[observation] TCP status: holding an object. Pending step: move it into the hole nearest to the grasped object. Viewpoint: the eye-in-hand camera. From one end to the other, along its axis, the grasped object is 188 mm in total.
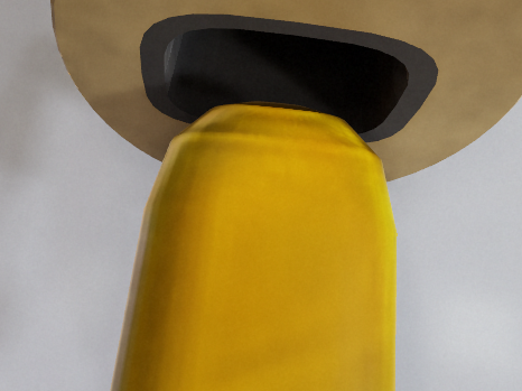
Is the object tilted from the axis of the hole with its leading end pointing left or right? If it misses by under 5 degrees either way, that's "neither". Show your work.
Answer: Leading end at [277, 110]
30 mm back along its center line: [255, 365]
If it were straight, that would be at [257, 367]
The difference has a component of 2.5 px left
At about 10.17 px/mm, that's 2.5 / 10.17 = 0.2 mm
Its rear end leans asin(0.2 / 30) = 0° that way
So: neither
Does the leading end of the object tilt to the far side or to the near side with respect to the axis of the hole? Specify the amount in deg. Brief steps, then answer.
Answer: If it were straight, the object would be seen about 51° from end-on
It's seen about 65° from end-on
Its rear end leans 65 - 51 = 14° to the far side, so its leading end points to the near side
So: near side, 14 degrees
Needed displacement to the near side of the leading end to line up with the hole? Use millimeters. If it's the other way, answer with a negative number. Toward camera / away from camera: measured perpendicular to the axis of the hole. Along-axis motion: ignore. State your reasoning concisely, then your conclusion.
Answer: Leading end at [277, 110], hole at [279, 89]
Gap along the axis ≈ 3.4 mm
Pushed straight in, it lands at [279, 90]
Its miss has a component of 1.4 px to the far side
Scale that way ≈ 5.2 px/mm
Offset = 1.4 / 5.2 = 0.3 mm
So: 0.3
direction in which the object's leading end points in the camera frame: [0.12, -0.95, 0.28]
